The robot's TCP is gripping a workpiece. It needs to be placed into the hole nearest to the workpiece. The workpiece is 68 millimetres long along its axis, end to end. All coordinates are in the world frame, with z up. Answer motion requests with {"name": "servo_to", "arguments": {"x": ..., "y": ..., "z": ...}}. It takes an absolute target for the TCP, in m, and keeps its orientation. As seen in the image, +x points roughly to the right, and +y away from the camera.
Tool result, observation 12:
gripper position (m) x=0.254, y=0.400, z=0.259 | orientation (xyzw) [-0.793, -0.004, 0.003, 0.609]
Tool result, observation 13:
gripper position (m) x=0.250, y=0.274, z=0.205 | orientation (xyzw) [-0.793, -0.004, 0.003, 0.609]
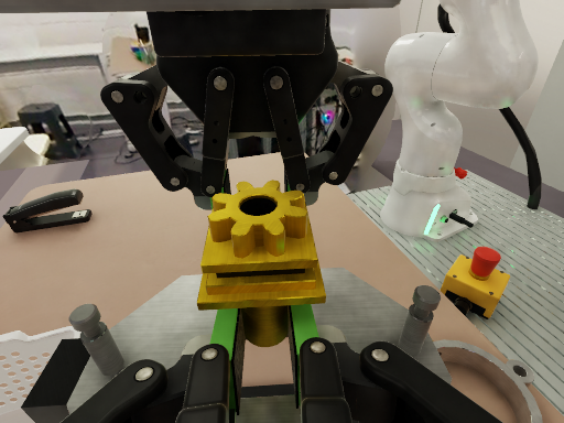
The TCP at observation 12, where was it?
x=0.254, y=0.400, z=0.259
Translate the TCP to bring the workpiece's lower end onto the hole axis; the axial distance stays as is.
{"name": "servo_to", "arguments": {"x": 0.248, "y": 0.267, "z": 0.205}}
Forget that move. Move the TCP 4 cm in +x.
{"name": "servo_to", "arguments": {"x": 0.290, "y": 0.274, "z": 0.205}}
